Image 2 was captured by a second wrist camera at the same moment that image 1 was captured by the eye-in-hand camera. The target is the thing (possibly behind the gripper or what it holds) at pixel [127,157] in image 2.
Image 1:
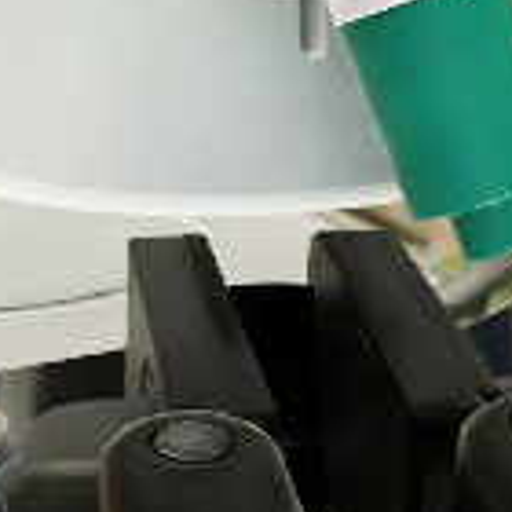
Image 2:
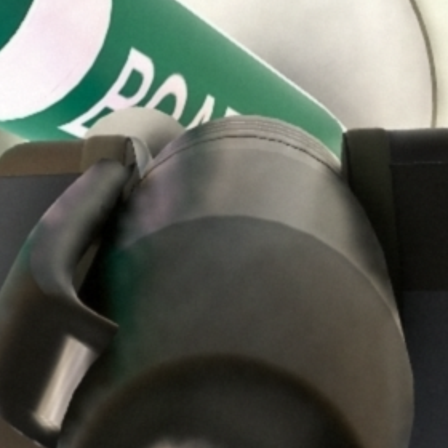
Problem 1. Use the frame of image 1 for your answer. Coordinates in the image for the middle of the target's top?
[314, 58]

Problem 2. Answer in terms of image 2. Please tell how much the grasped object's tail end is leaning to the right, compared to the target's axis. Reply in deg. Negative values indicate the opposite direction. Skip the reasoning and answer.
1

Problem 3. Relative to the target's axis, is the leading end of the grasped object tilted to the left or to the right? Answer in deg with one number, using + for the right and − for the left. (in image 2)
-1

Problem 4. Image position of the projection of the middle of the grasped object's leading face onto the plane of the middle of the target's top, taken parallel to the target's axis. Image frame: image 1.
[229, 55]

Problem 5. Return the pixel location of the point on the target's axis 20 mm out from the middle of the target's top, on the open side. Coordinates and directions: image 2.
[91, 200]

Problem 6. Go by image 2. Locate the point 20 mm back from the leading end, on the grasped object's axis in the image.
[238, 296]

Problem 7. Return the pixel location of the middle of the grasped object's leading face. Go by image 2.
[246, 232]

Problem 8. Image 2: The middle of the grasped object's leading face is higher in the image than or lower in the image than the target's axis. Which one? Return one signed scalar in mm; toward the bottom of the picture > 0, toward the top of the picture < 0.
1.2

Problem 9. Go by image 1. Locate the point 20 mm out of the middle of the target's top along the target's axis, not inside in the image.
[337, 264]

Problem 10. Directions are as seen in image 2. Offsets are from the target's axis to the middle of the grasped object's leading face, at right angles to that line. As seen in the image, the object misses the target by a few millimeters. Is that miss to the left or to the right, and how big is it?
To the right, 8.5 mm

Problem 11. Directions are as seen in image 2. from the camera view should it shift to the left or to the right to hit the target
to the left

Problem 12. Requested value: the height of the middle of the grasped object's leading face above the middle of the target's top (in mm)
23.0 mm

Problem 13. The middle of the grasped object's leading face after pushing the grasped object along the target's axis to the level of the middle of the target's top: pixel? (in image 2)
[256, 176]

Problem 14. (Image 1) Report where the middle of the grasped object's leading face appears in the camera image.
[252, 297]

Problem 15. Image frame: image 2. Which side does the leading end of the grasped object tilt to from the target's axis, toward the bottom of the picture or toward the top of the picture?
down

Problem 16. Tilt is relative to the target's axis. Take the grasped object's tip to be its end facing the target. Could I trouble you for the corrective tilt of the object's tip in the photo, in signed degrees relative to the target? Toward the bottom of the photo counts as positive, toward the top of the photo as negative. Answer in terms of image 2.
-2°

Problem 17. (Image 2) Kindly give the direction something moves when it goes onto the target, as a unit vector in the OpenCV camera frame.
[0.09, -0.02, 1.00]

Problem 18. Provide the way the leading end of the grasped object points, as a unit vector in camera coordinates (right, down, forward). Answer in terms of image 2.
[0.08, 0.01, 1.00]
